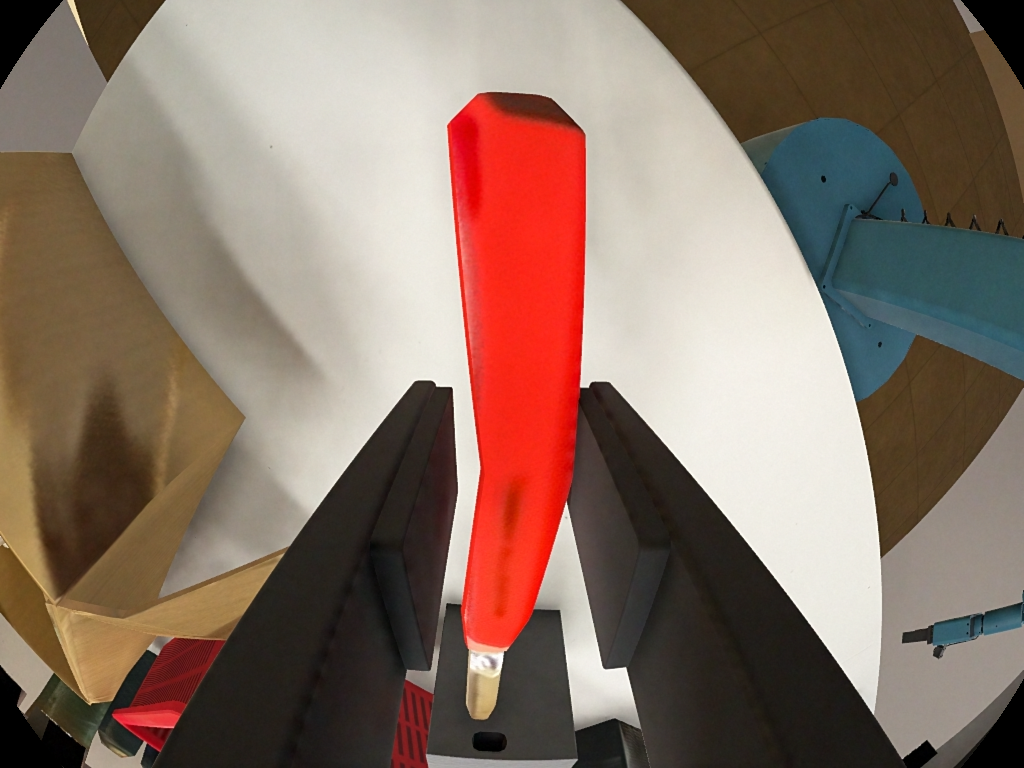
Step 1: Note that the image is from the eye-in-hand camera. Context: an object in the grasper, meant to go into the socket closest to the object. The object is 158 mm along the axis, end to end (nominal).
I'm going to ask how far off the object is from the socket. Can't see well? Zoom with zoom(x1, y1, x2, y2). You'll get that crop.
zoom(420, 638, 550, 768)
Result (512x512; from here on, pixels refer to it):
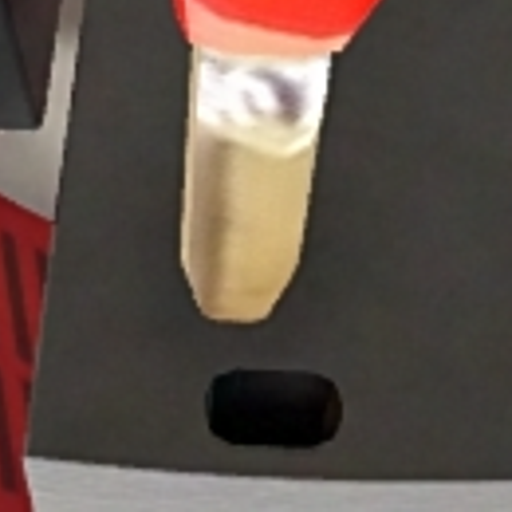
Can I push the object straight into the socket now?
No. Tilt the object's back end 4.4 degrees to the near side, pivoting on its leading end. Shift the object 4.6 mm right and 3.6 mm to the near side. Then slide it straight in.
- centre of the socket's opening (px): (273, 408)
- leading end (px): (234, 301)
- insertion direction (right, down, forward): [-0.10, 0.93, 0.34]
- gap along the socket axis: 16.8 mm
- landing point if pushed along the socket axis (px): (227, 367)
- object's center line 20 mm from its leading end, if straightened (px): (246, 203)
